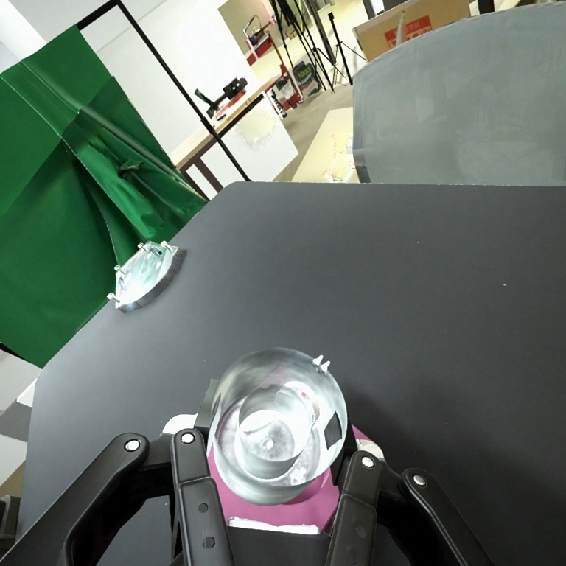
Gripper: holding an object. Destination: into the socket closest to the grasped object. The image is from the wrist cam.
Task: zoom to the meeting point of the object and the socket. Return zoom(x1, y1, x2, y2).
zoom(160, 286, 440, 566)
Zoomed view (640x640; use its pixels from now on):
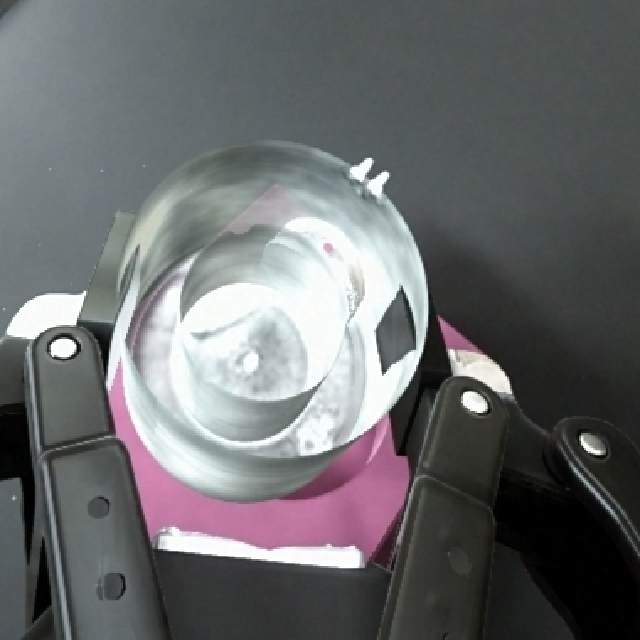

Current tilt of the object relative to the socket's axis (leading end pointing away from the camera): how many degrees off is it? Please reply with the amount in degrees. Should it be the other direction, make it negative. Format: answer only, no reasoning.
6

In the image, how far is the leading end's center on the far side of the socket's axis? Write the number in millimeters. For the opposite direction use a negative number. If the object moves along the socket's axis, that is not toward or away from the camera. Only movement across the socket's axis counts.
-11

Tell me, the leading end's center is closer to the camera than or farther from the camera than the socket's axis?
closer

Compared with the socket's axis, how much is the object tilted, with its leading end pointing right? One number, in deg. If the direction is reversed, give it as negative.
-3
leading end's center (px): [246, 357]
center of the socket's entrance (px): [286, 370]
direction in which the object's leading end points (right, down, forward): [-0.15, 0.69, 0.71]
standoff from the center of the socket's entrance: 23 mm
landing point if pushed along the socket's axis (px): [236, 397]
